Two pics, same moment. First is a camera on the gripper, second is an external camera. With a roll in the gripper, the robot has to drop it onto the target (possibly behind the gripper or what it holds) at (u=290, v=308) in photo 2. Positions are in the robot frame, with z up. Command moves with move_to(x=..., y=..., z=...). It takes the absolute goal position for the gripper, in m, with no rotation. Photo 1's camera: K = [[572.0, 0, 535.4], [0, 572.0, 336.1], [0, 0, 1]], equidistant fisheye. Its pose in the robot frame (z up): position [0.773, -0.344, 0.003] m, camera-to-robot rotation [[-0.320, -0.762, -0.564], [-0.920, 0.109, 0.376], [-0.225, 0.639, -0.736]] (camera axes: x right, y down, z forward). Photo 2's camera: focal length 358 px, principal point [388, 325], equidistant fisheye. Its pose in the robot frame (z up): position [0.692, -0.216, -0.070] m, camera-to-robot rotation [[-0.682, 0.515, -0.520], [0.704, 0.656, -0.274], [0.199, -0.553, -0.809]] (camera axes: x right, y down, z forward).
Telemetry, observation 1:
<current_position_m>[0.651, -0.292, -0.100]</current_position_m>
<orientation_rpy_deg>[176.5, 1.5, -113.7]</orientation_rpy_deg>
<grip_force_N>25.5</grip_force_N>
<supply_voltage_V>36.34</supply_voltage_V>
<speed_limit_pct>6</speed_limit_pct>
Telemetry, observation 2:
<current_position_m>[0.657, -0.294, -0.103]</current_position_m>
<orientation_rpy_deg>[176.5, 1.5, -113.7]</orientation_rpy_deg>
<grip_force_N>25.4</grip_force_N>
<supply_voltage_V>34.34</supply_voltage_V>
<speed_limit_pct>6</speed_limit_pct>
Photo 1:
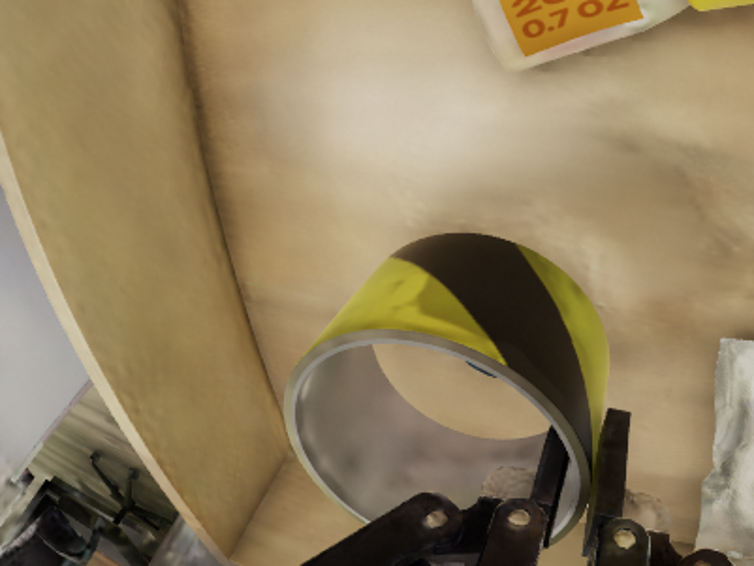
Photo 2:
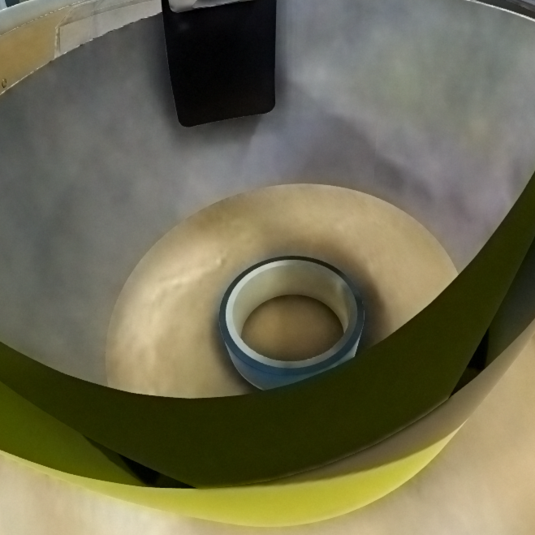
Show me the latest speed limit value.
6%

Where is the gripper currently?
[0.657, -0.294, -0.103]
